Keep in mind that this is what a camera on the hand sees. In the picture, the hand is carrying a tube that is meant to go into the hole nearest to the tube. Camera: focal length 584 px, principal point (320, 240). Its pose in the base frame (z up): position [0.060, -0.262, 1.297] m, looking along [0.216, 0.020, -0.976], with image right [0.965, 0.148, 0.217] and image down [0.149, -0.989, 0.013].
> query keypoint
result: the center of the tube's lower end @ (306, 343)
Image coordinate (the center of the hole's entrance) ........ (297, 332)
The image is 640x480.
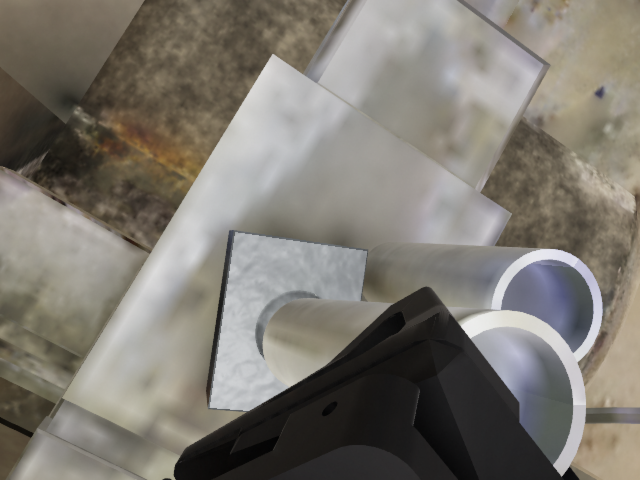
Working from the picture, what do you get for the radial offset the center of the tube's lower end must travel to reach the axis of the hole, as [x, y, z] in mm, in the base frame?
[0.2, 0.7, 0.0]
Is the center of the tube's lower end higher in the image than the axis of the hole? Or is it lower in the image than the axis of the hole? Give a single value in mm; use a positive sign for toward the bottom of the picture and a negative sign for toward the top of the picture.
1
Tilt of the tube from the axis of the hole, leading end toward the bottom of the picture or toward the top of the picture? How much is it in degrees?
down, 5 deg
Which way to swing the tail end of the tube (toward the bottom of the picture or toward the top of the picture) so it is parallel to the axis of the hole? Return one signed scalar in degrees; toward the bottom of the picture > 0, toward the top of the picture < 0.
5
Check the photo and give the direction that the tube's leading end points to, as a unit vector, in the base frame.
[-0.08, -0.10, -0.99]
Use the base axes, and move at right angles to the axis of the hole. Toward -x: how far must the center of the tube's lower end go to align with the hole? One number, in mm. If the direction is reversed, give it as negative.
0
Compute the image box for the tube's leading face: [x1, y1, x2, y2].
[262, 298, 349, 389]
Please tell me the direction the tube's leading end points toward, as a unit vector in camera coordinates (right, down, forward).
[-0.31, 0.08, 0.95]
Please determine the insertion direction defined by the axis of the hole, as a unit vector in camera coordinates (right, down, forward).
[-0.22, -0.01, 0.98]
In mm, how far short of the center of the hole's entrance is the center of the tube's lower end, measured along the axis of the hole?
Hard to tell when looking along the axis: about 8 to 41 mm. A look from the side would help.
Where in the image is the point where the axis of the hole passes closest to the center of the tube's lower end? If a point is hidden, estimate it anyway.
(307, 341)
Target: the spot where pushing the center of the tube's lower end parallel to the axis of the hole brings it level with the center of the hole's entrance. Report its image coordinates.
(296, 333)
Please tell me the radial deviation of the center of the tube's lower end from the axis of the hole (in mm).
1 mm
